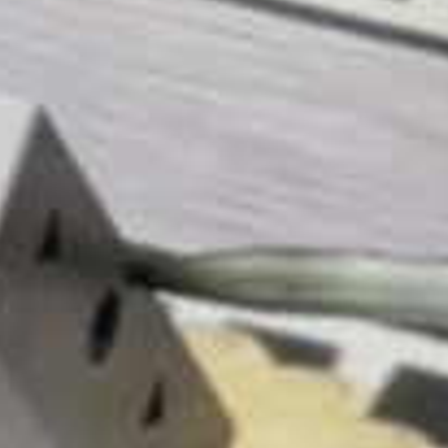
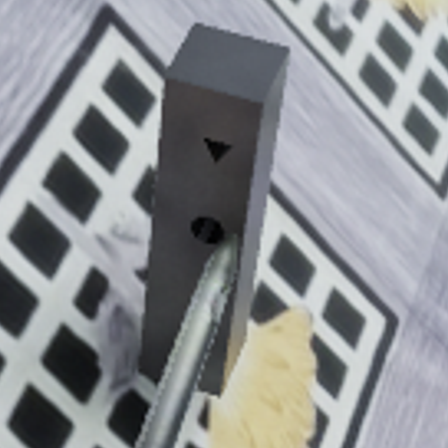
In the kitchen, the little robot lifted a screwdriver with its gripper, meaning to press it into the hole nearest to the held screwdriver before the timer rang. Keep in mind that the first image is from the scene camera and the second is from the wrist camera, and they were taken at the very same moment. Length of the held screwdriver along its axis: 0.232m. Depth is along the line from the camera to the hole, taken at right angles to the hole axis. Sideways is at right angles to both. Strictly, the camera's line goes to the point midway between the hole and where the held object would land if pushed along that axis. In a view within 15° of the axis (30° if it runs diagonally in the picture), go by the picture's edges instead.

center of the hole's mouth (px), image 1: (104, 327)
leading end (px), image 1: (129, 272)
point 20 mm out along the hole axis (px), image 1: (304, 377)
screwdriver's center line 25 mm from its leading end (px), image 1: (365, 286)
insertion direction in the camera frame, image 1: [-0.93, -0.24, 0.29]
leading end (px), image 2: (232, 238)
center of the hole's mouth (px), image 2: (207, 230)
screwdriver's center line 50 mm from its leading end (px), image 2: (184, 357)
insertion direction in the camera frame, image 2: [0.29, -0.68, 0.67]
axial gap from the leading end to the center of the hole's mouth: 1 mm
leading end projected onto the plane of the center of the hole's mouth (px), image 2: (233, 236)
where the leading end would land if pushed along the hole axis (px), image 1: (122, 271)

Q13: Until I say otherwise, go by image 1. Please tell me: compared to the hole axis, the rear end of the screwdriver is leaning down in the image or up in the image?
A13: up

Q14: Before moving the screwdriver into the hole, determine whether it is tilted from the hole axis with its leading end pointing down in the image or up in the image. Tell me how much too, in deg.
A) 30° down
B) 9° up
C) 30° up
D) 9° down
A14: D

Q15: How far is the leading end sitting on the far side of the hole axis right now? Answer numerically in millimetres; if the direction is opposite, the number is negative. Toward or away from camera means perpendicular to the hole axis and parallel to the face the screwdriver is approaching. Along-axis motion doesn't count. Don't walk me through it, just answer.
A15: 1

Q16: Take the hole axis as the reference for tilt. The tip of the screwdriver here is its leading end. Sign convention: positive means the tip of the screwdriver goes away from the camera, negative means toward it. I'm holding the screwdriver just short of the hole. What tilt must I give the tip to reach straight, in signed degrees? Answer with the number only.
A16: -12

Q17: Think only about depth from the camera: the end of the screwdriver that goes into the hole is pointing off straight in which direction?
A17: Away from the camera

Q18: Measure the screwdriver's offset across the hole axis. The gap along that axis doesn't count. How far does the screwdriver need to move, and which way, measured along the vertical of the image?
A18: 5 mm toward the bottom

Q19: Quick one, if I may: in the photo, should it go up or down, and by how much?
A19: Down, 5 mm

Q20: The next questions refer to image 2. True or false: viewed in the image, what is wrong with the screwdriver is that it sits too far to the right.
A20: True

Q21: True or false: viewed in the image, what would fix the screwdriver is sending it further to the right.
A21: False
